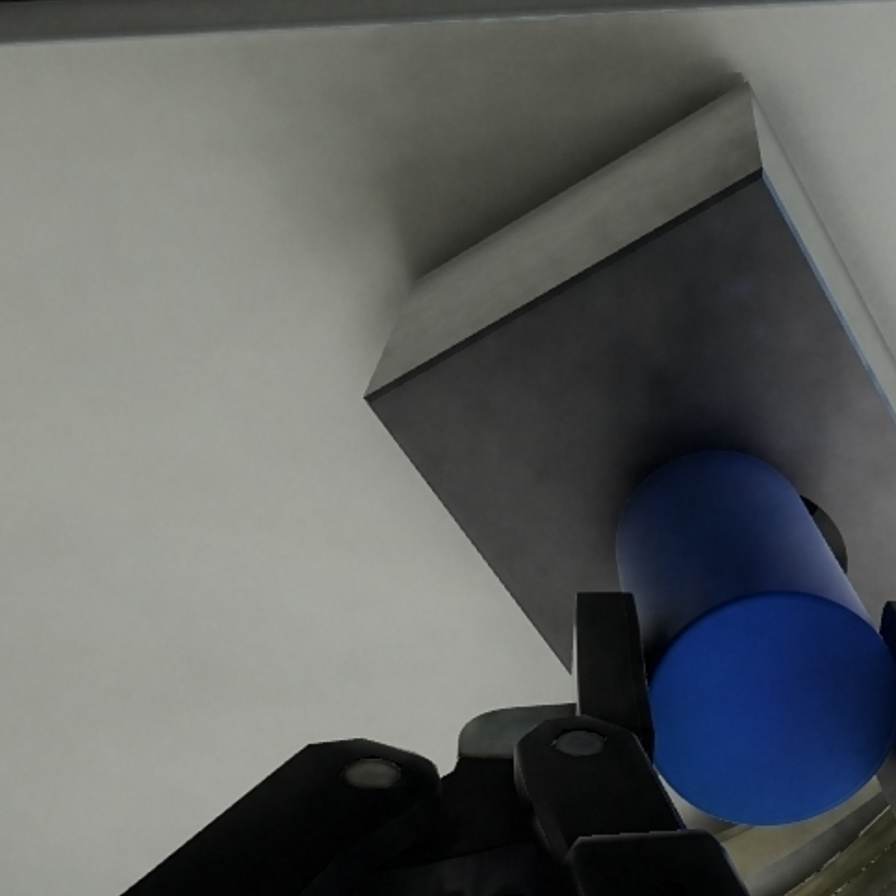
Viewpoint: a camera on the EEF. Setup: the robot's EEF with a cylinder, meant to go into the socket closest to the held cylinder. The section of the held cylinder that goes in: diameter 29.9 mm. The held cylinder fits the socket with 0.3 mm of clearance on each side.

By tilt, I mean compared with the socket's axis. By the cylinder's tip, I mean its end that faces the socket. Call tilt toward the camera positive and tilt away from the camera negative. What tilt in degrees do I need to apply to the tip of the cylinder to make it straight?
+11°
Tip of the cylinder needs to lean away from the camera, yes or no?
No
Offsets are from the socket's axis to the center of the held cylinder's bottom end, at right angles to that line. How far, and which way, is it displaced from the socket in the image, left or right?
5 mm left
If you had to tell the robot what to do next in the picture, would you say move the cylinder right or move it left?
I'd say move it right.
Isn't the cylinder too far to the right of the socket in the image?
No
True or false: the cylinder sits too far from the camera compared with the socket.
False
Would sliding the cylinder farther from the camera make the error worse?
No
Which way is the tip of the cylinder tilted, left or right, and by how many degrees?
Left, 6 degrees
